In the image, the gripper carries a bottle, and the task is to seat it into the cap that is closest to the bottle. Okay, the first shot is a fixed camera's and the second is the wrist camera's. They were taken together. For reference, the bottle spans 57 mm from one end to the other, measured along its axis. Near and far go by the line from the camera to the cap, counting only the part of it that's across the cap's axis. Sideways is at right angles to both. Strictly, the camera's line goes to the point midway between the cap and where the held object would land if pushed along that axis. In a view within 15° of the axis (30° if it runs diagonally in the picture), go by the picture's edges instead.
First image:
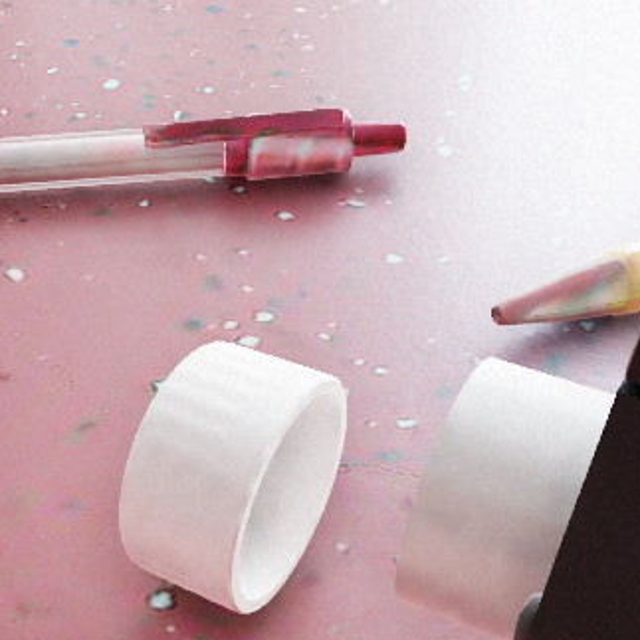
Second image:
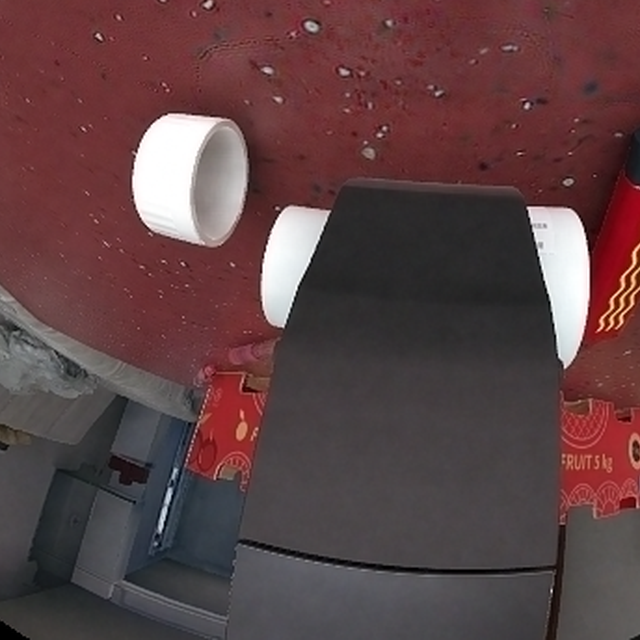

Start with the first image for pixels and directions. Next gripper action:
Move the bottle 8 mm down in the image and 14 mm away from the camera. Then slide it straight in.
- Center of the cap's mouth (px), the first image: (291, 498)
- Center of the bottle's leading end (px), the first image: (447, 481)
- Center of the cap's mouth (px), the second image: (222, 183)
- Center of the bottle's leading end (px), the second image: (285, 266)
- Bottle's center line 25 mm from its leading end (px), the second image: (406, 282)
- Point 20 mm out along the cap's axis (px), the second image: (304, 195)
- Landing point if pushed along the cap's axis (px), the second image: (204, 250)
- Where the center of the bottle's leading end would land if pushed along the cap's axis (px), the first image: (281, 419)
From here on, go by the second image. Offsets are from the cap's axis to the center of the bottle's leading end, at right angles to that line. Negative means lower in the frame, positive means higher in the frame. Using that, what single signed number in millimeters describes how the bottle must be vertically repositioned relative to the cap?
+16 mm
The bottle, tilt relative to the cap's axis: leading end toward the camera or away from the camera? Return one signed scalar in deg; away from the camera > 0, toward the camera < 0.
1
